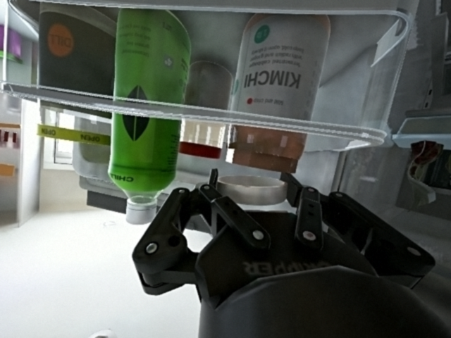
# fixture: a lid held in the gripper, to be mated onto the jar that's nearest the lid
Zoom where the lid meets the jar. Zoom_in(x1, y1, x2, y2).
zoom_in(190, 120, 330, 260)
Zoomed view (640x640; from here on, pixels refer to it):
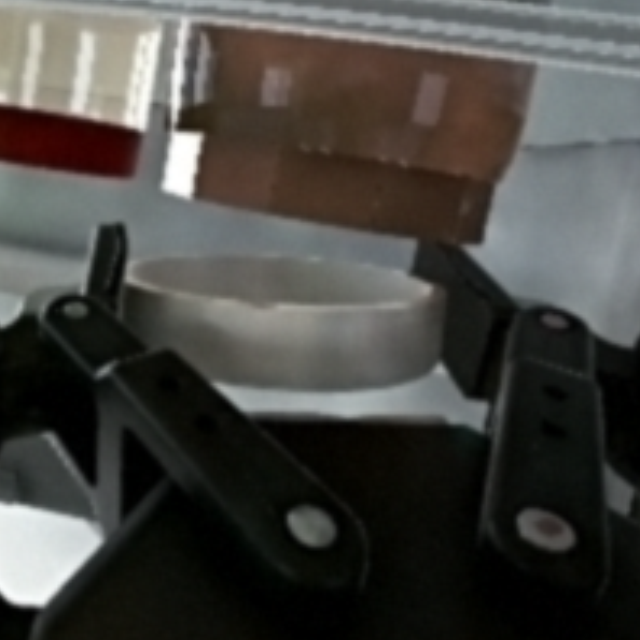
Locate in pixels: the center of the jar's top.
[314, 214]
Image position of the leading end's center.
[273, 274]
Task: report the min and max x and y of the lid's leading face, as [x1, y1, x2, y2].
[114, 253, 446, 309]
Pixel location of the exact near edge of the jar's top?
[317, 223]
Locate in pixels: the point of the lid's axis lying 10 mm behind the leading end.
[271, 317]
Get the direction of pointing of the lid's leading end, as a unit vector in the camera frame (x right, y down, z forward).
[0.03, -1.00, -0.09]
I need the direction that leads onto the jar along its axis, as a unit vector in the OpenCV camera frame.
[0.16, -0.98, -0.10]
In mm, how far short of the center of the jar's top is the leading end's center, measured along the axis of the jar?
16 mm
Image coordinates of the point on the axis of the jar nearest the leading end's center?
[301, 284]
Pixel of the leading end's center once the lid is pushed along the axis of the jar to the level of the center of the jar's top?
[286, 207]
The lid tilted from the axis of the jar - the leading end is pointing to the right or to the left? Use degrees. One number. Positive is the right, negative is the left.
-7
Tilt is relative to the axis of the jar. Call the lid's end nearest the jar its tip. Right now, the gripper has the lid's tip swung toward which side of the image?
Left
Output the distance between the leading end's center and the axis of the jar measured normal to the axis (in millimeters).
9
